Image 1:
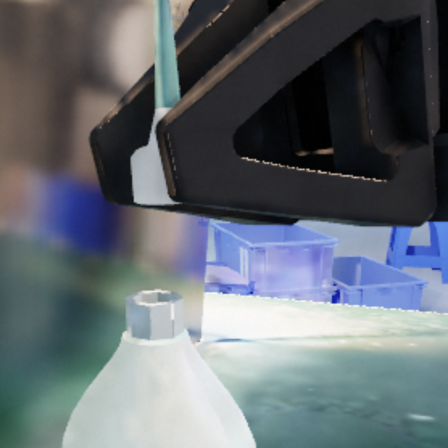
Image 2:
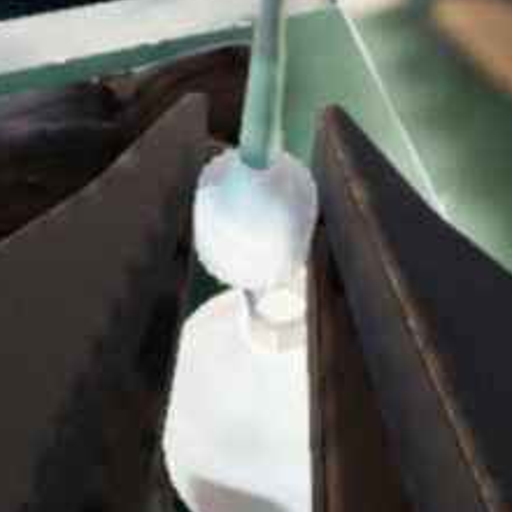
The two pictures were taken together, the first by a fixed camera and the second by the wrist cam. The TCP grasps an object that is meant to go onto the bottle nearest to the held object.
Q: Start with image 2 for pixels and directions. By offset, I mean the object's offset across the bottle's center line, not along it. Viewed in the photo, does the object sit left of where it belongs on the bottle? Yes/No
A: Yes

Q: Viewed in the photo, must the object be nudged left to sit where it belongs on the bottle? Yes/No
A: No

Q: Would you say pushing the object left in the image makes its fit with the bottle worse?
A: Yes

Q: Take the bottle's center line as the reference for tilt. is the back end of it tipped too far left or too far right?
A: right

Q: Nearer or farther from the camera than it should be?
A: nearer

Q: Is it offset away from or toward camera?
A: Toward
